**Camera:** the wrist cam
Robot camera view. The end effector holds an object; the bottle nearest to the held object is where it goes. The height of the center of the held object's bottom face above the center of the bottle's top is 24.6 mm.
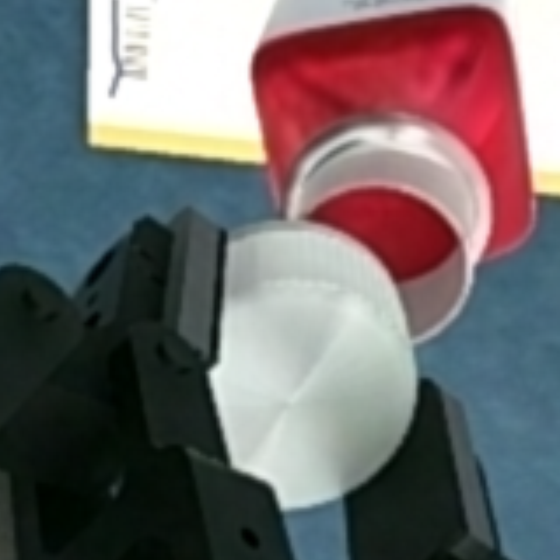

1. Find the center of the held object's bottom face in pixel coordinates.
(279, 334)
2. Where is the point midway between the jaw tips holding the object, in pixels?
(287, 362)
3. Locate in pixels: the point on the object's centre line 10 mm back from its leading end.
(284, 366)
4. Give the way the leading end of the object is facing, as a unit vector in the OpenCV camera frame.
[-0.13, -0.37, 0.92]
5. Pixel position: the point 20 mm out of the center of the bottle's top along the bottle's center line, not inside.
(368, 330)
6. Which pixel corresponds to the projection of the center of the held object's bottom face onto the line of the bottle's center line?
(365, 346)
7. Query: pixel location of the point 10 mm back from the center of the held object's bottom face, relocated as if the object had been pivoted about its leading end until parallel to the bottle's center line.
(270, 370)
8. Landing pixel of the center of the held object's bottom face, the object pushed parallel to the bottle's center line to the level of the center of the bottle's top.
(298, 258)
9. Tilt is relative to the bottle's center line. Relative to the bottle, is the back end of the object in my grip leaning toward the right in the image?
Yes
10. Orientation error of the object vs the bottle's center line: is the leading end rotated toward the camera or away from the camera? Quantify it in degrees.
6 deg away
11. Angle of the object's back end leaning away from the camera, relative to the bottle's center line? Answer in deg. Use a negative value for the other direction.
-6
